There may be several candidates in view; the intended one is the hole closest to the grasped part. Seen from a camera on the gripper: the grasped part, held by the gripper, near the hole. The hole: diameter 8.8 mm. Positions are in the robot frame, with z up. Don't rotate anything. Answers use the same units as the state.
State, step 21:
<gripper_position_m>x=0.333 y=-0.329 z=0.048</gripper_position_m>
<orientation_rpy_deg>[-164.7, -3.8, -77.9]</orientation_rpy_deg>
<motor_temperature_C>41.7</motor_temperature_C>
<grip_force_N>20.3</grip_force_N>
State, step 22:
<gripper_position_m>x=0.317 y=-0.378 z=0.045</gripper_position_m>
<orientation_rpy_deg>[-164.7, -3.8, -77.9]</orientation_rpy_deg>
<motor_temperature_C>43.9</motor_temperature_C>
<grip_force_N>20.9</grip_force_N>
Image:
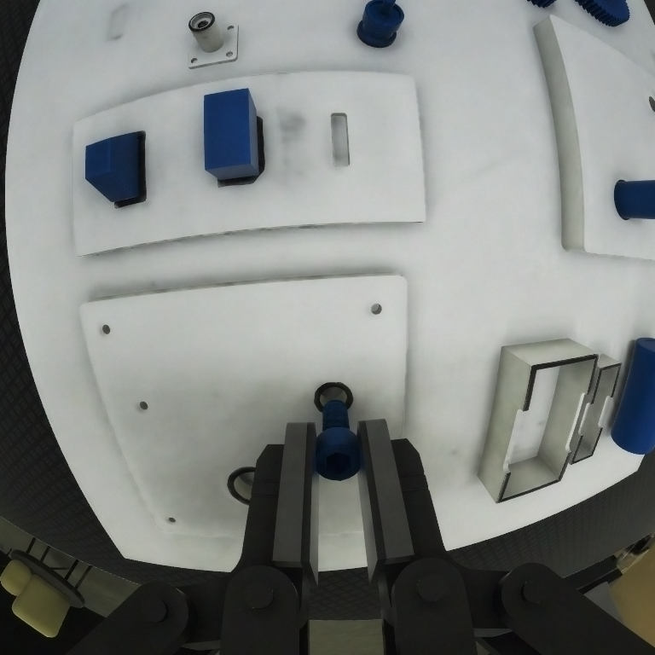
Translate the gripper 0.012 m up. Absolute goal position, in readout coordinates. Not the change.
x=0.317 y=-0.378 z=0.057
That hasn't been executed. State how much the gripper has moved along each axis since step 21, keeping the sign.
x=-0.016 y=-0.049 z=-0.003
